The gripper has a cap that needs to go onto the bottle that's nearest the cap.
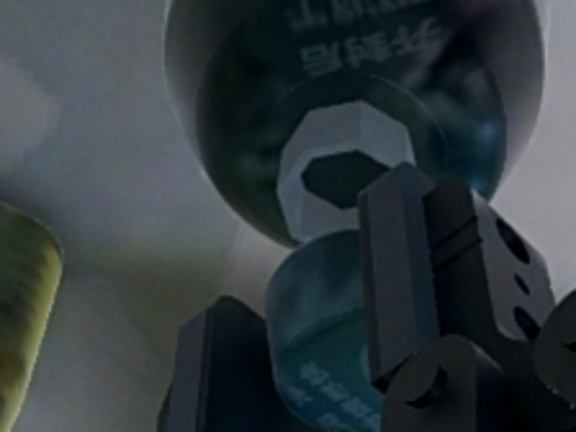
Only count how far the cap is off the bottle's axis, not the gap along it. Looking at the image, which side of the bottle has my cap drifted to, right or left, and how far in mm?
Right, 2.1 mm
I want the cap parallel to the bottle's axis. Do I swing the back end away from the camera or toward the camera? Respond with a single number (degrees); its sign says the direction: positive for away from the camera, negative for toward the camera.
-8
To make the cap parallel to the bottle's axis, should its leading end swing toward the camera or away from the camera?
away
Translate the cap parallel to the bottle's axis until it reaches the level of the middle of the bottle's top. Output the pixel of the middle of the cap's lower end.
(362, 220)
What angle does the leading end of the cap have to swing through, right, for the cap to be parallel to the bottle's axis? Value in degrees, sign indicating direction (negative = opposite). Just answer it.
8
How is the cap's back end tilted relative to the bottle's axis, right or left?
right
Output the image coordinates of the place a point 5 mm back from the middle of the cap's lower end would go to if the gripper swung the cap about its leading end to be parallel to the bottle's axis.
(357, 316)
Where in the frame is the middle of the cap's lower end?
(358, 294)
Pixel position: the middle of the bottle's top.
(347, 201)
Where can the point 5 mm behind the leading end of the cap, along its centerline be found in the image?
(363, 320)
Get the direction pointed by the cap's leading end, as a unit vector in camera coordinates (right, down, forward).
[-0.17, -0.65, 0.74]
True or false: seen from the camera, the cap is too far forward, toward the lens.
False
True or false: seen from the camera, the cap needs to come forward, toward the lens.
True
